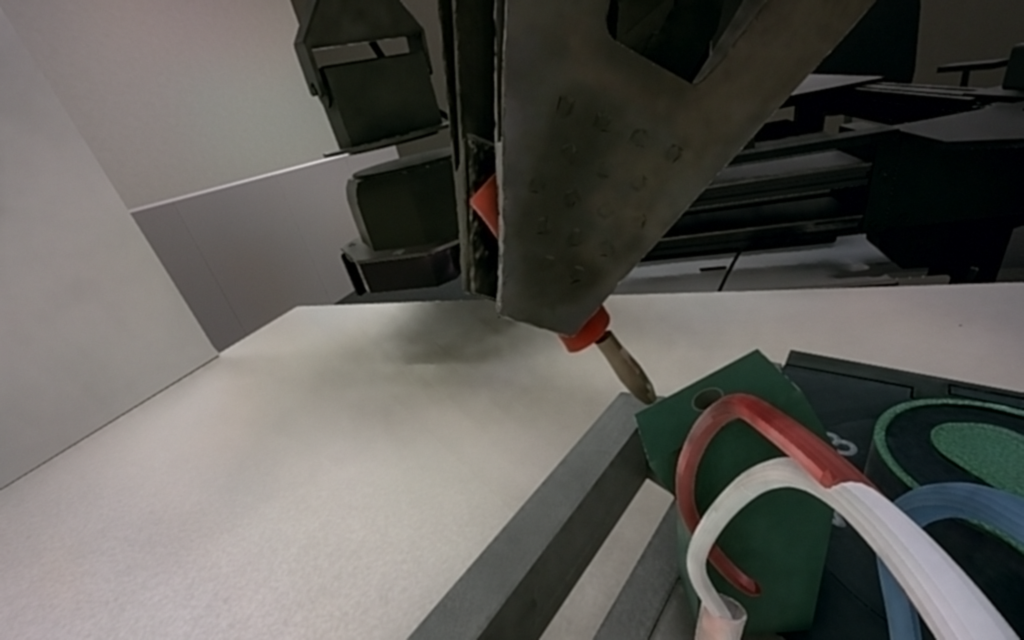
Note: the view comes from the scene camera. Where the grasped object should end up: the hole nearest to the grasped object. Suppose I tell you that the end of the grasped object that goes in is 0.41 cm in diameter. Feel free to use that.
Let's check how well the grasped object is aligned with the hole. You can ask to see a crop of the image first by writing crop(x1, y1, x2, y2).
crop(560, 280, 780, 500)
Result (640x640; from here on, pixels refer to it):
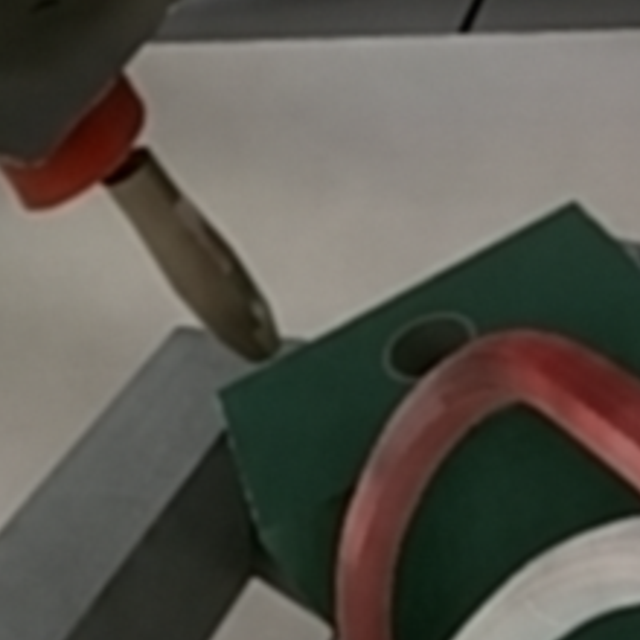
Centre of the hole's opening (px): (428, 346)
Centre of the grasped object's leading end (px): (262, 350)
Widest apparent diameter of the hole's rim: 87 px
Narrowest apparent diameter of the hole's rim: 54 px
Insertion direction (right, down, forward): [0.60, 0.75, 0.27]
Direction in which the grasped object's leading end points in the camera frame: [0.59, 0.76, 0.27]
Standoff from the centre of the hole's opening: 7.3 mm
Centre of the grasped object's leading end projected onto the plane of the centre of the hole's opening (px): (326, 435)

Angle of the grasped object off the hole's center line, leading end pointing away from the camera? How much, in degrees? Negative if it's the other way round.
0

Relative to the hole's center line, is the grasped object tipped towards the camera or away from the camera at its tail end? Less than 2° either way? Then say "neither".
neither

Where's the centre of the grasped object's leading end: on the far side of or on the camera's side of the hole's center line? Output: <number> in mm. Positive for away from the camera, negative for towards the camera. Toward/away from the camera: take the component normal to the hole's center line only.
-2.2

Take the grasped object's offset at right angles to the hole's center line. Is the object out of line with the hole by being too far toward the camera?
Yes

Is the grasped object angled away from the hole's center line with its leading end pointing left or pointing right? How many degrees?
Left, 1°

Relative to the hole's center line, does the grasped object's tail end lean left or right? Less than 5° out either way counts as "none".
none
